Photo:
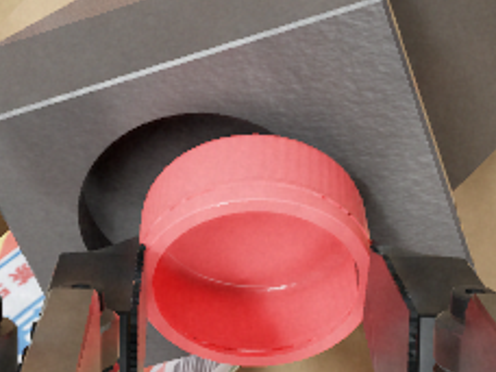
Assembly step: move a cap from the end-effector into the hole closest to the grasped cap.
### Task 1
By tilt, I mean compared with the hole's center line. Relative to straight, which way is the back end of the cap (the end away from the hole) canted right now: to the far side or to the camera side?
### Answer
Far side
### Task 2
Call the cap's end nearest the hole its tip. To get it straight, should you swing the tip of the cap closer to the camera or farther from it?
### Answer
farther
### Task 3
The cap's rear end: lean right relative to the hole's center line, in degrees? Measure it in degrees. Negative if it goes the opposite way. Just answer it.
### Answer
-1
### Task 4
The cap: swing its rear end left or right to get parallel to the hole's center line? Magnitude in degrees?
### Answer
1° right
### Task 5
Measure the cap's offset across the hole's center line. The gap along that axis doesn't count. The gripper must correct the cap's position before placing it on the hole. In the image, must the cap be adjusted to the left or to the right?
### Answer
To the left
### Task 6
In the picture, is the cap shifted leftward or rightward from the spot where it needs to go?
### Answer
It's shifted rightward.
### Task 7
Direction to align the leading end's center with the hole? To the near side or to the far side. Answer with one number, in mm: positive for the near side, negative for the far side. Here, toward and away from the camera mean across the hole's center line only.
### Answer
-3.2
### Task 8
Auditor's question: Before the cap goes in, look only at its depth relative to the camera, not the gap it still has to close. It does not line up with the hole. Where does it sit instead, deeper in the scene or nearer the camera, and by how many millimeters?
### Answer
Nearer the camera, 3.2 mm
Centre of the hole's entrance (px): (199, 216)
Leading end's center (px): (252, 212)
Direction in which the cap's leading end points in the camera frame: [0.02, -0.56, 0.83]
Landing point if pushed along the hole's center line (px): (251, 200)
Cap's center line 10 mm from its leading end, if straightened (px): (254, 248)
